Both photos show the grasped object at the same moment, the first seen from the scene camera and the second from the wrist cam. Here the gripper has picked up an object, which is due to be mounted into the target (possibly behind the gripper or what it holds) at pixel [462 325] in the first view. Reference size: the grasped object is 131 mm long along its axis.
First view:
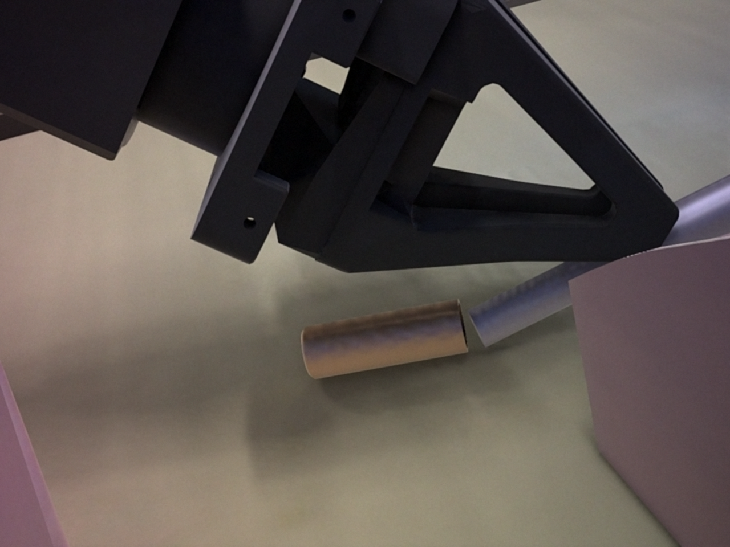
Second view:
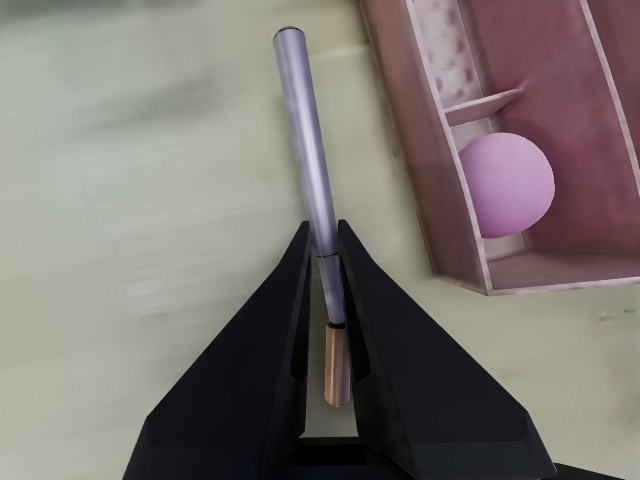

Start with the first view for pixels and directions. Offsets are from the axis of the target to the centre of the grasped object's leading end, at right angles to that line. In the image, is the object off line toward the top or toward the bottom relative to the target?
Toward the bottom
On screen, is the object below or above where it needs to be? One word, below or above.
below
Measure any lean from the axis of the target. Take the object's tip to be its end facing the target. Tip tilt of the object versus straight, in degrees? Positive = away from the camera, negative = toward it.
-5°
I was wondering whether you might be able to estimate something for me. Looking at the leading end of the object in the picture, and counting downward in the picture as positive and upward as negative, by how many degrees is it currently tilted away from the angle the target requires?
+16°
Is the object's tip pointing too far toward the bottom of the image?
Yes
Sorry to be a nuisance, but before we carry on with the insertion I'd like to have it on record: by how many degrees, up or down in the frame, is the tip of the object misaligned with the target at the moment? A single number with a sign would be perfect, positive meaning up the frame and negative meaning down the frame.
-16°
